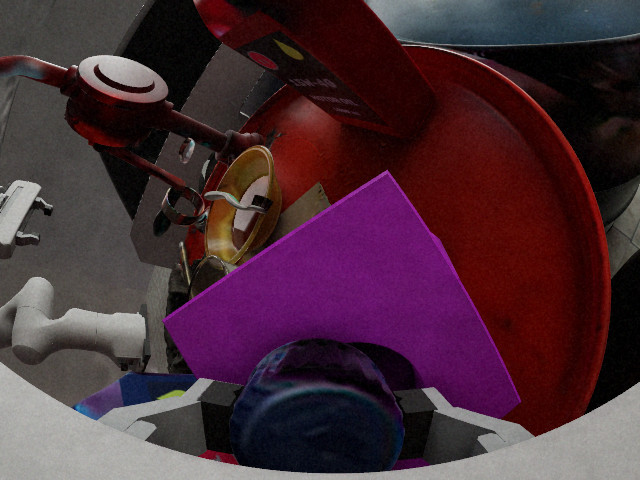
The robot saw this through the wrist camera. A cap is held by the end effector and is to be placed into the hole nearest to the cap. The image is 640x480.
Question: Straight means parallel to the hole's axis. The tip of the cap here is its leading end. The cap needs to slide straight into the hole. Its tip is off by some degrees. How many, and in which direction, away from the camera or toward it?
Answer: 4 degrees, away from the camera.
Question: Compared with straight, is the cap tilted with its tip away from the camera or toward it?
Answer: It's tilted with its tip away from the camera.
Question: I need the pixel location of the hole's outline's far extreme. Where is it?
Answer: [350, 463]
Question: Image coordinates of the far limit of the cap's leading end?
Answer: [315, 462]
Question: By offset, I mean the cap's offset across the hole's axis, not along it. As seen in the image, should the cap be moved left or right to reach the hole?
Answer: Right
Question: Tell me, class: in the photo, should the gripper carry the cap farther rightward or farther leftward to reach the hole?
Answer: It should carry it farther rightward.
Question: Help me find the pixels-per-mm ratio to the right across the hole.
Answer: 2.9
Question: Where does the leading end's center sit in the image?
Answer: [316, 406]
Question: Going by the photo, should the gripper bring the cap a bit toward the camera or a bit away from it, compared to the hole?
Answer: A bit away from the camera, 3.0 mm.
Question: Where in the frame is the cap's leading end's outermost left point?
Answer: [245, 401]
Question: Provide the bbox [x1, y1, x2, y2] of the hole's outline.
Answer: [281, 342, 426, 463]
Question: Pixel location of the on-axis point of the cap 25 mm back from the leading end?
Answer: [316, 444]
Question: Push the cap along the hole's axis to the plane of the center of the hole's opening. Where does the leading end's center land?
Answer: [317, 401]
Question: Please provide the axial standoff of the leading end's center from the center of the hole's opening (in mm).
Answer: 3.3 mm
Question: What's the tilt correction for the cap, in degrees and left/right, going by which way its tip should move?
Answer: 5° right
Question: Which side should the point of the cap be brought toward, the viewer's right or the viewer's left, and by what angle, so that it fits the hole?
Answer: The viewer's right, 5°
